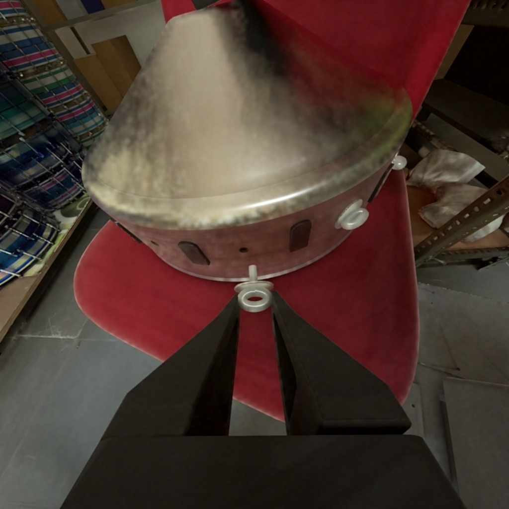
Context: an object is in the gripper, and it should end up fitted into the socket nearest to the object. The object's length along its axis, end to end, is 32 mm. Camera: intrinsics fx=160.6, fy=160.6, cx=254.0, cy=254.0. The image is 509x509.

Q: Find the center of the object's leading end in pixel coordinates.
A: (252, 266)

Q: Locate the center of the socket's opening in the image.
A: (243, 250)

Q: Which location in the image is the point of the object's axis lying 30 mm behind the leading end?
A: (255, 309)

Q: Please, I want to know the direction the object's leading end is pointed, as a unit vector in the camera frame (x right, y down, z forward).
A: [-0.08, -0.89, 0.45]

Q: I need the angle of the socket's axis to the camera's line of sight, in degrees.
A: 56.5 deg

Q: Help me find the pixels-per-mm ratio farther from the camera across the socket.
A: 0.7

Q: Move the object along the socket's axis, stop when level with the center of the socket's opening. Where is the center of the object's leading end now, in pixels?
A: (251, 250)

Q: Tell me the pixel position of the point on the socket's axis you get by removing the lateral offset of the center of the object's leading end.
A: (244, 266)

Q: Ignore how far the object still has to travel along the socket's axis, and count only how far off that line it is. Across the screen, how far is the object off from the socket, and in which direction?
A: 6.0 mm to the right

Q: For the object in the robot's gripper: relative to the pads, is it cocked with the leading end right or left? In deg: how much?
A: Left, 3.7 deg

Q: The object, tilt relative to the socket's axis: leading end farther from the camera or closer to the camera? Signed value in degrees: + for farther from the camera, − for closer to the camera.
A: -4.7

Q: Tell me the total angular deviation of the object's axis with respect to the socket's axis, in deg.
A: 4.8 deg
